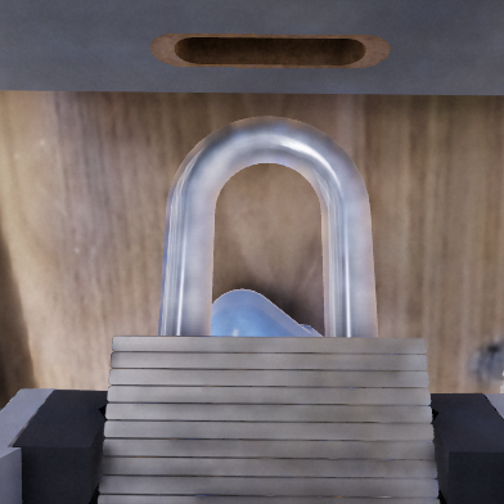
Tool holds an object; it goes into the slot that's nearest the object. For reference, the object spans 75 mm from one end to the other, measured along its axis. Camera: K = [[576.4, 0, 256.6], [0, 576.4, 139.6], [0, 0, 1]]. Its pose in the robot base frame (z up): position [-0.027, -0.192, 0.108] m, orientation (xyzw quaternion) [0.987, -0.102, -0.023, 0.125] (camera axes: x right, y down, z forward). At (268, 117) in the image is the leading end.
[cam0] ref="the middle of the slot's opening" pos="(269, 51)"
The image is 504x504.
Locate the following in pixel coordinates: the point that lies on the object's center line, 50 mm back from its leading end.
(267, 440)

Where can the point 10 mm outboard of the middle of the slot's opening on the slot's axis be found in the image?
(269, 101)

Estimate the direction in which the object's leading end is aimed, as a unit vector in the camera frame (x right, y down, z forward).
[0.01, -0.94, 0.35]

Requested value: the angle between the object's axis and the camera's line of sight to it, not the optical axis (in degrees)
67°

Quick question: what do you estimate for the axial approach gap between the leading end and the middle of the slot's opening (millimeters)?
14 mm

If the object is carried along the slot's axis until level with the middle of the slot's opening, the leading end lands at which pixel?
(268, 44)

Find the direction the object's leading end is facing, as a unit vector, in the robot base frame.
[0.17, 0.80, -0.58]

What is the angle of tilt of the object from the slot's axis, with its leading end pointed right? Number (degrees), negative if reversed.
0

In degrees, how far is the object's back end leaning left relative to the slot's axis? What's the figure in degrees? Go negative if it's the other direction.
0

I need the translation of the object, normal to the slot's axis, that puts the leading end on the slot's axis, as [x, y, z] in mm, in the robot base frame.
[-0.2, -1.6, -2.4]

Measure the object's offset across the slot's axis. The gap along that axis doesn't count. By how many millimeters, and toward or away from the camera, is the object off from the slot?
3 mm toward the camera.

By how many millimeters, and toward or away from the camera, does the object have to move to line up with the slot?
3 mm away from the camera.

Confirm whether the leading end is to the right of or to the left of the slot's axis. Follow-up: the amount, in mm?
0 mm

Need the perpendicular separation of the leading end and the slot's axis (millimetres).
3 mm
